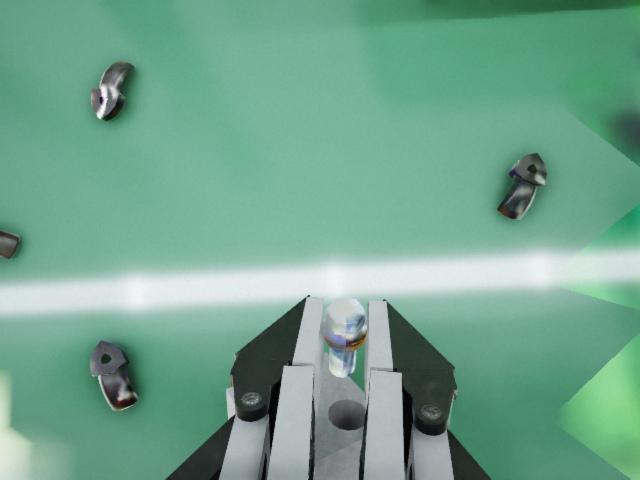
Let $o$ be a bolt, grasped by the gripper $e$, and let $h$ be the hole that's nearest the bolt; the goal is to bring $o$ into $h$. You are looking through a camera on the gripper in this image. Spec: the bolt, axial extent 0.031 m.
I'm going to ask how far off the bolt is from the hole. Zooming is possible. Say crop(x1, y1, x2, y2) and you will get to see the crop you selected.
crop(250, 260, 460, 470)
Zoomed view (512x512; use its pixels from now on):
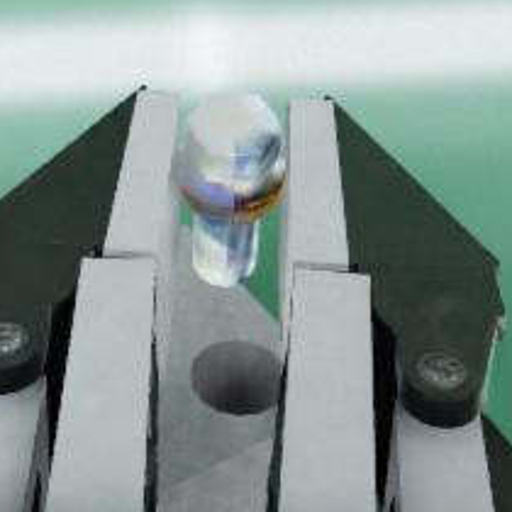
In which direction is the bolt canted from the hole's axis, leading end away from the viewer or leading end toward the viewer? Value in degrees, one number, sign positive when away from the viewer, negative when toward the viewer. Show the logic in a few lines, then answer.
If it were straight, the bolt would be seen about 49° from end-on
It's seen about 37° from end-on
Its back end leans 49 - 37 = 12° toward the viewer, so its leading end points away from the viewer
Answer: 12
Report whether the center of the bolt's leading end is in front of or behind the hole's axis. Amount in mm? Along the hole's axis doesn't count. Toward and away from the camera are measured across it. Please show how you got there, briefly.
Leading end at (224, 263), hole at (238, 376)
Gap along the axis ≈ 20.8 mm
Pushed straight in, it lands at (217, 365)
Its miss has a component of 8.3 px away from the viewer
Scale that way ≈ 4.79 px/mm
Offset = 8.3 / 4.79 = 1.7 mm
Answer: 1.7 mm behind
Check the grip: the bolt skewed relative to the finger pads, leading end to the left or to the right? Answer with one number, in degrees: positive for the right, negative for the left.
-2
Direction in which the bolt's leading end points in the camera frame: [-0.01, 0.78, 0.62]
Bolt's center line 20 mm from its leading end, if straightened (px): (231, 154)
